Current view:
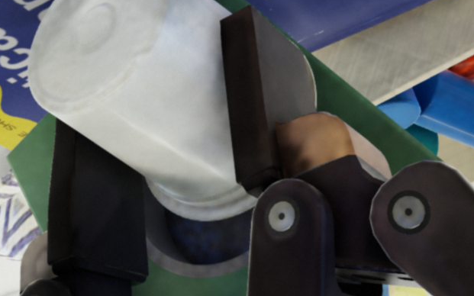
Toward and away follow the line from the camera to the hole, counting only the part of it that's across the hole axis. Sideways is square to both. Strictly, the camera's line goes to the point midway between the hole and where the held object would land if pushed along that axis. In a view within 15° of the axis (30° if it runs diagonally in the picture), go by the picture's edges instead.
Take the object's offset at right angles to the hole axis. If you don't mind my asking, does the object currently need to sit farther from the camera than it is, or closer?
farther
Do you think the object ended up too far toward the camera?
Yes
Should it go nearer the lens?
No
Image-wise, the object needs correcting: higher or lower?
Lower
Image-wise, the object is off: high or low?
High
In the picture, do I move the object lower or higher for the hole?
Move it lower in the picture.
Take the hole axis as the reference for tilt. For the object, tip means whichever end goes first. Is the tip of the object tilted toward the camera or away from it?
toward
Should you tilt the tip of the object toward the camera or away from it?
away
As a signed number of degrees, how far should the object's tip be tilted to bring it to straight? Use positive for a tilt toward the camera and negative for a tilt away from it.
-4°
